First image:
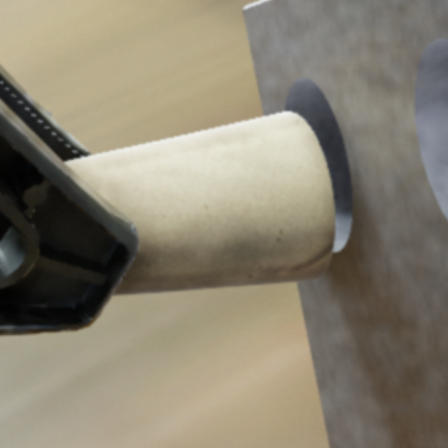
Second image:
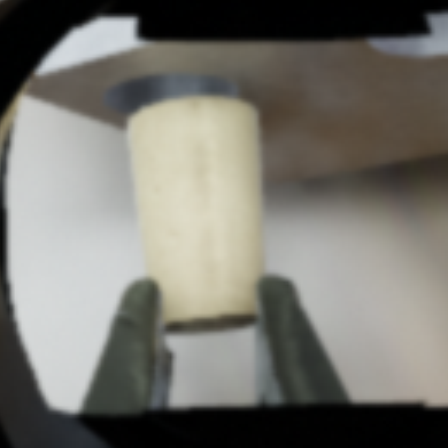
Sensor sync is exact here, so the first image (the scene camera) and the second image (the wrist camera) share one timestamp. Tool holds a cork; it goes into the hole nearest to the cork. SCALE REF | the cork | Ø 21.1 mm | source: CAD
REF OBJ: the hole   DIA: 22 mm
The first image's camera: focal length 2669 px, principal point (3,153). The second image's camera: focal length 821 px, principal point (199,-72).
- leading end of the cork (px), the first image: (301,195)
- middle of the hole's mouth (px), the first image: (317,165)
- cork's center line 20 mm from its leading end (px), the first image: (149,218)
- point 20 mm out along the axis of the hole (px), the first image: (165,195)
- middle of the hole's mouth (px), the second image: (170,96)
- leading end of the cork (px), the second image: (192,119)
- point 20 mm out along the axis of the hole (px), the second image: (176,225)
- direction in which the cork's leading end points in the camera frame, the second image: [-0.08, -0.84, 0.54]
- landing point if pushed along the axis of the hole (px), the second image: (191,98)
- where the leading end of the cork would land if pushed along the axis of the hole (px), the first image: (327,190)
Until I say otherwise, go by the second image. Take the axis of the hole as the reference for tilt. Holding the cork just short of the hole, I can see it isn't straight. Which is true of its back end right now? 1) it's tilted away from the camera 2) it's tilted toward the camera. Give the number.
2
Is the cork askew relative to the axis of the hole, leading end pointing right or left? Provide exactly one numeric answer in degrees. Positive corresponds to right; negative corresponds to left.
-1
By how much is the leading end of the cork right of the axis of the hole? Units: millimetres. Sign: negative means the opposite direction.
3.4
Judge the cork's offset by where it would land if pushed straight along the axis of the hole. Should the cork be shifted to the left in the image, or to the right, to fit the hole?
It should be shifted to the left.
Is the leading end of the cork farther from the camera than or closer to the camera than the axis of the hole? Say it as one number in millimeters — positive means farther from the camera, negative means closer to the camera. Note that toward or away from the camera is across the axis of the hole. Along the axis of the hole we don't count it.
1.8
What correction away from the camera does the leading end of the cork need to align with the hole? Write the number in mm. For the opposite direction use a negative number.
-1.8
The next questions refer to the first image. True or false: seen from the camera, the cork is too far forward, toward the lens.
True
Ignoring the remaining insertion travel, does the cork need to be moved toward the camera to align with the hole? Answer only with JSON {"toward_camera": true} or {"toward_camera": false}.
{"toward_camera": false}
